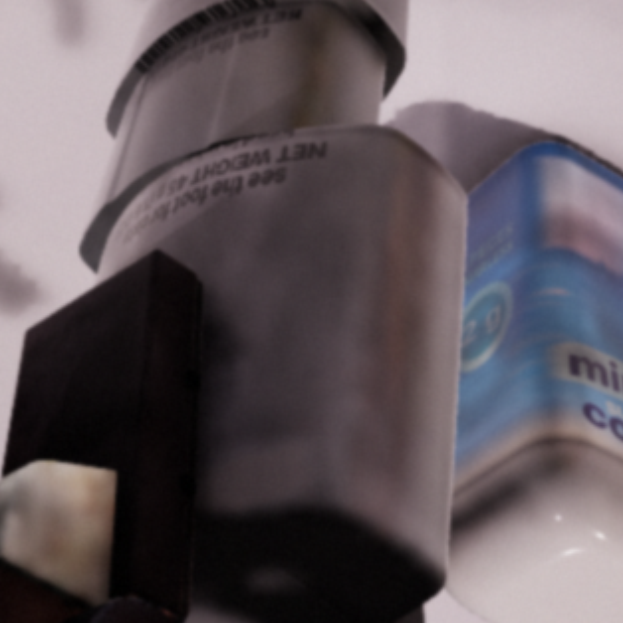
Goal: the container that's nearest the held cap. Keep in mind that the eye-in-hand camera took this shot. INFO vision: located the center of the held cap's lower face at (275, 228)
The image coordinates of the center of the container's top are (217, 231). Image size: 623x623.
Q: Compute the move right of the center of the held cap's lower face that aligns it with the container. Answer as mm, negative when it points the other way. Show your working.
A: Leading end at (275, 228), container at (217, 231)
Gap along the axis ≈ 5.4 mm
Pushed straight on, it lands at (281, 197)
Its miss has a component of 55.5 px right
Scale that way ≈ 7.98 px/mm
Offset = 55.5 / 7.98 = 7.0 mm
=> -7.0

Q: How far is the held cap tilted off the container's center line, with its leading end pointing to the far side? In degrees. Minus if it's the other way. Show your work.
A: If it were straight, the held cap would be seen about 46° from end-on
It's seen about 52° from end-on
Its back end leans 52 - 46 = 6° to the far side, so its leading end points to the near side
=> -6

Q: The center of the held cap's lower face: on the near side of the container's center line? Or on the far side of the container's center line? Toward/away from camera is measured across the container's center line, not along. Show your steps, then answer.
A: Leading end at (275, 228), container at (217, 231)
Gap along the axis ≈ 5.4 mm
Pushed straight on, it lands at (281, 197)
Its miss has a component of 45.9 px to the near side
Scale that way ≈ 5.57 px/mm
Offset = 45.9 / 5.57 = 8.2 mm
=> Near side
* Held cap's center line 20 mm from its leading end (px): (253, 369)
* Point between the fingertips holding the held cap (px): (223, 375)
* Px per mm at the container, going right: 7.8
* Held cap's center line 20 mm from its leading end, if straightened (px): (253, 357)
